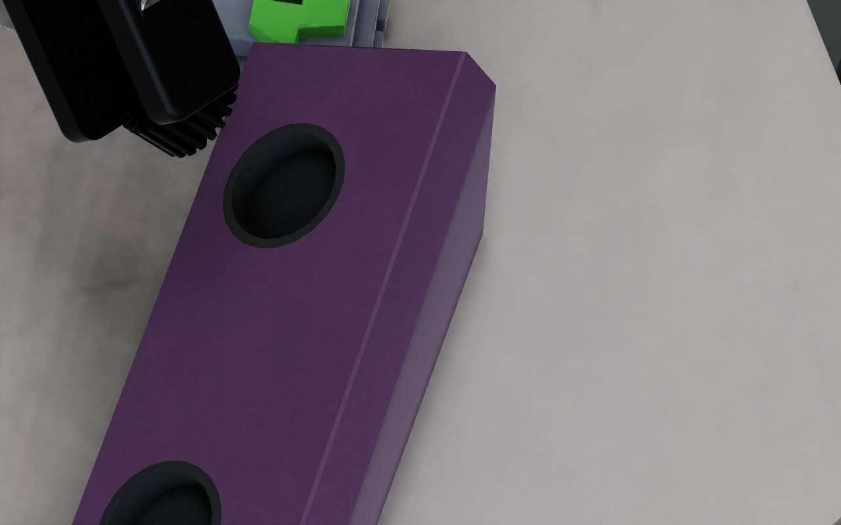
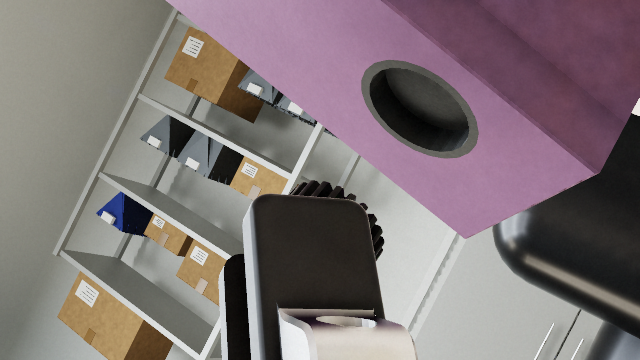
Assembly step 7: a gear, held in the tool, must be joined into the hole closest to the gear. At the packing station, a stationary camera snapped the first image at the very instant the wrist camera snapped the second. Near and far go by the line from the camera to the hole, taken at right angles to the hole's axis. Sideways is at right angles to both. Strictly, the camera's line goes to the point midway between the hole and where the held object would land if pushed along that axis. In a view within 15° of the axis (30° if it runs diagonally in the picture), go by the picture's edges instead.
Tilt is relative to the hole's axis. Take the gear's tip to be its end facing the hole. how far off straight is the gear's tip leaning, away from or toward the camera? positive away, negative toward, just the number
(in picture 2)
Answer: +13°
